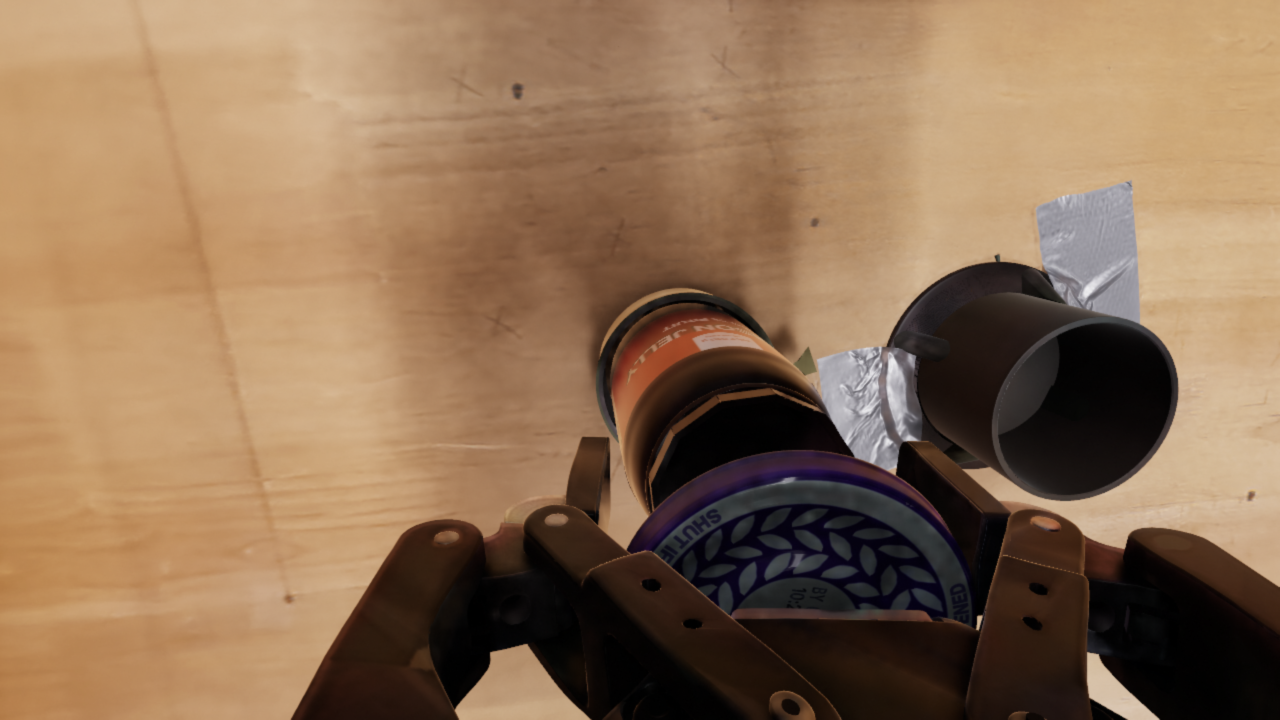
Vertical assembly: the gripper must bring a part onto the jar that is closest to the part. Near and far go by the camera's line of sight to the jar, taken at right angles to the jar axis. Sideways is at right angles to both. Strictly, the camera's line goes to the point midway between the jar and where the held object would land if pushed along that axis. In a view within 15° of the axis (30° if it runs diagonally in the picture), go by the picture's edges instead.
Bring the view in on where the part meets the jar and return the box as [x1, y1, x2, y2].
[420, 70, 1070, 720]
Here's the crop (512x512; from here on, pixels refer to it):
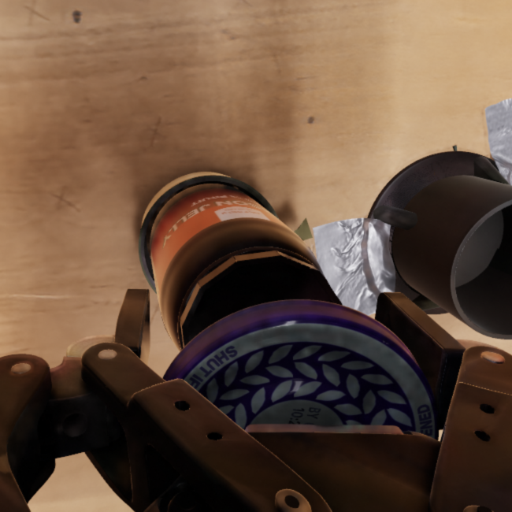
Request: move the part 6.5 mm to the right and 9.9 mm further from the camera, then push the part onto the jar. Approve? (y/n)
No. Tilt the part's tail end 6° to the right, pivoting on its leading end. Then make that move, and guide it straight on.
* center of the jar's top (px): [265, 335]
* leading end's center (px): [288, 424]
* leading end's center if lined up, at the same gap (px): [328, 441]
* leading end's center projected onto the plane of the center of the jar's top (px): [236, 322]
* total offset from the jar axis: 11.9 mm
